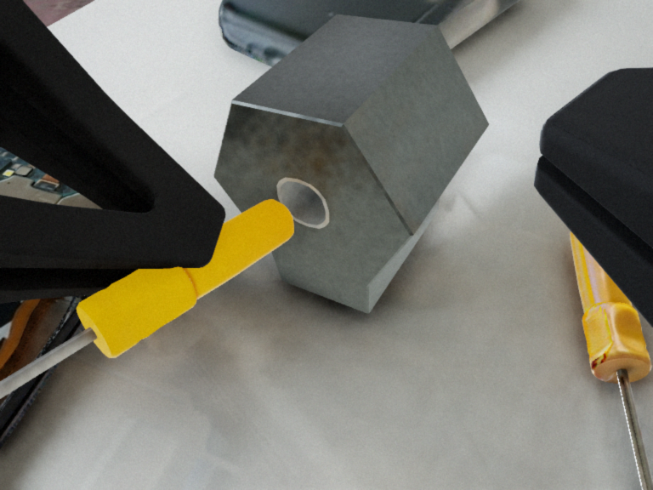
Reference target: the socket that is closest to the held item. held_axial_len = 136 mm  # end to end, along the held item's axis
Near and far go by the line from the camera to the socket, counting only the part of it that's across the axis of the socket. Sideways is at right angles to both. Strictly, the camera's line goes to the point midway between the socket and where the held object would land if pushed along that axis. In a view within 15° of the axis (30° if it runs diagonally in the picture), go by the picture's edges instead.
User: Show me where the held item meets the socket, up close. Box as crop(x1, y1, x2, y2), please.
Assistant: crop(120, 100, 400, 380)
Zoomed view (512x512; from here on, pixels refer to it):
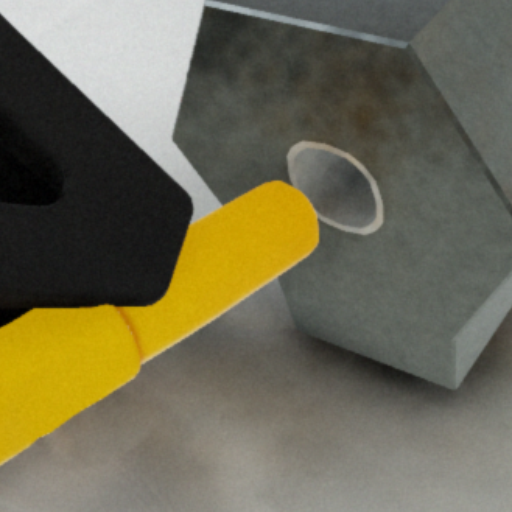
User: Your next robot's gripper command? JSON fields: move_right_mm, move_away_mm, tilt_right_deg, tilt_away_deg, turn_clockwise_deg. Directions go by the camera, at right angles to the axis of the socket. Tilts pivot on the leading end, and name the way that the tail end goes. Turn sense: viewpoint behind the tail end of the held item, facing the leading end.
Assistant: {"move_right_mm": 1.5, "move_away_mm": -0.2, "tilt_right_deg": 14, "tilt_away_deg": -2, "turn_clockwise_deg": 0}
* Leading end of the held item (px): [298, 211]
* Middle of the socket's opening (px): [334, 188]
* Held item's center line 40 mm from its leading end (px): [42, 370]
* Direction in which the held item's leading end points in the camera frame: [0.69, -0.48, 0.54]
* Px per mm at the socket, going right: 7.2
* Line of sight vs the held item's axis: 59 deg
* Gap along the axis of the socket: 6.7 mm
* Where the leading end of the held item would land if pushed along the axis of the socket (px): [326, 182]
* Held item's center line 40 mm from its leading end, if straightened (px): [100, 428]
